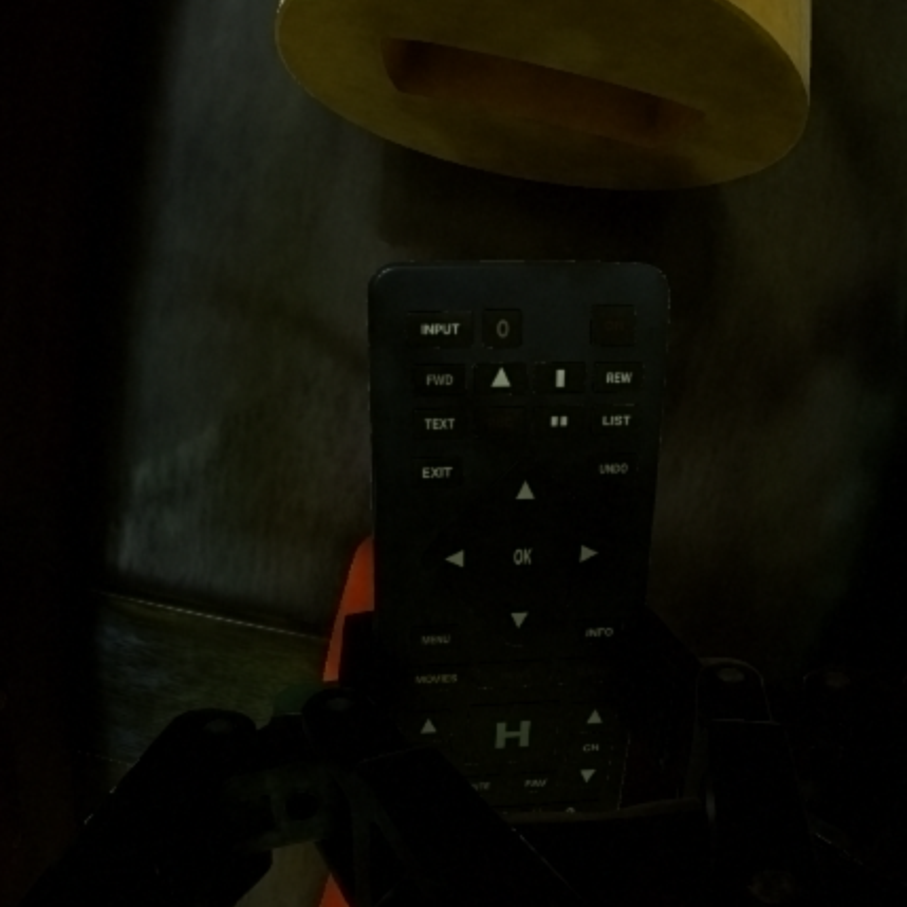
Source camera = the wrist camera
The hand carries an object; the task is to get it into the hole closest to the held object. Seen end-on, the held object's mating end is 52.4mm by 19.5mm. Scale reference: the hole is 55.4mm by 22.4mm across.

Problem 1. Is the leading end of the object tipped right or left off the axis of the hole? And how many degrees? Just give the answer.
10 deg left
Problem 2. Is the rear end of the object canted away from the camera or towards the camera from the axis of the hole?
away
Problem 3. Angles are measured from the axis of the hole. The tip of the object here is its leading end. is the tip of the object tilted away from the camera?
no
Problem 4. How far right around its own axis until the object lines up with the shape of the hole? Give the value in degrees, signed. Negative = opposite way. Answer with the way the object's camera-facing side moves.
-2
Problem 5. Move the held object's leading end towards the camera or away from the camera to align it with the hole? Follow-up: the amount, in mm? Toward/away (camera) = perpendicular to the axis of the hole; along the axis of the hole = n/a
9.2 mm towards
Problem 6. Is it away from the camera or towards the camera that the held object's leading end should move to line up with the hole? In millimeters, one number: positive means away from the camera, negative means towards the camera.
-9.2
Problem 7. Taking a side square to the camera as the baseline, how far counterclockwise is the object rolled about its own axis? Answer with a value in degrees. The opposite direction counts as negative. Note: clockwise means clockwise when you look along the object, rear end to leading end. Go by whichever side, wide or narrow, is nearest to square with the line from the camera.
-10
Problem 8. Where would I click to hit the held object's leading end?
(515, 259)
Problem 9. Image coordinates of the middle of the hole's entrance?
(537, 94)
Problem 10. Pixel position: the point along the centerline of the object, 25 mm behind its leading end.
(514, 397)
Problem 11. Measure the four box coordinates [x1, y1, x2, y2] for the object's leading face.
[378, 257, 654, 263]
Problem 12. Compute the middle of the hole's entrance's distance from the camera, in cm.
14.5 cm
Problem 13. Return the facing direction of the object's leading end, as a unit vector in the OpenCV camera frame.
[-0.02, -0.96, -0.28]
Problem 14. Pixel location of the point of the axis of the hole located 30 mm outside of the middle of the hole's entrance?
(511, 253)
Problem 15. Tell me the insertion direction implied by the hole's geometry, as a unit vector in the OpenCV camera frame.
[0.18, -0.98, -0.08]
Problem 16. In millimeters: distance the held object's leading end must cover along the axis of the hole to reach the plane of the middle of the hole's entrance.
28.6 mm
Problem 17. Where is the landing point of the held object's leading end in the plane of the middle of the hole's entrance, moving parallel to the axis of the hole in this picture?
(539, 115)
